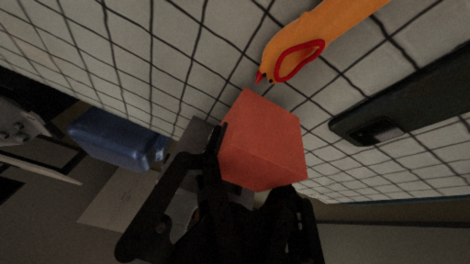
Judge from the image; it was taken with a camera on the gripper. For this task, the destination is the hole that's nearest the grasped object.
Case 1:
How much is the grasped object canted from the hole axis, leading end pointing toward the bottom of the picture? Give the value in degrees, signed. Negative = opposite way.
1
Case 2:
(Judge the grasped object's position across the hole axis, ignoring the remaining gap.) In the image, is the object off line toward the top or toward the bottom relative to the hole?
Toward the bottom
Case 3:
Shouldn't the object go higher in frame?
Yes
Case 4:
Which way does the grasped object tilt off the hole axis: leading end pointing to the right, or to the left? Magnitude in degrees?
1° left
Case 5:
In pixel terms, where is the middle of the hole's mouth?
(225, 165)
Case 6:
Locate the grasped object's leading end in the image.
(237, 155)
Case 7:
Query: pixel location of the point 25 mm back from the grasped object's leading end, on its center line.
(247, 147)
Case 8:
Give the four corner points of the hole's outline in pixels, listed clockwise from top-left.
(211, 137), (248, 153), (240, 196), (194, 179)
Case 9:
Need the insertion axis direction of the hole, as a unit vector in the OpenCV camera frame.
[-0.43, 0.49, 0.76]
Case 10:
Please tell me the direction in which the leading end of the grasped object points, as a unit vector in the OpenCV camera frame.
[-0.44, 0.50, 0.75]
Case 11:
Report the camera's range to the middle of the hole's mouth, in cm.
22.2 cm
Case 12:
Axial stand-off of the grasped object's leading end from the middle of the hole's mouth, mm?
Can't tell exactly at this size: roughly 43 to 67 mm. A closer look would help.
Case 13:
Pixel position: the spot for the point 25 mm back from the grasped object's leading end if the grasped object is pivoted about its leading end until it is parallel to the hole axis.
(247, 147)
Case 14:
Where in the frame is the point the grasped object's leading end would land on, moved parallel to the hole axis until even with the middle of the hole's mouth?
(222, 167)
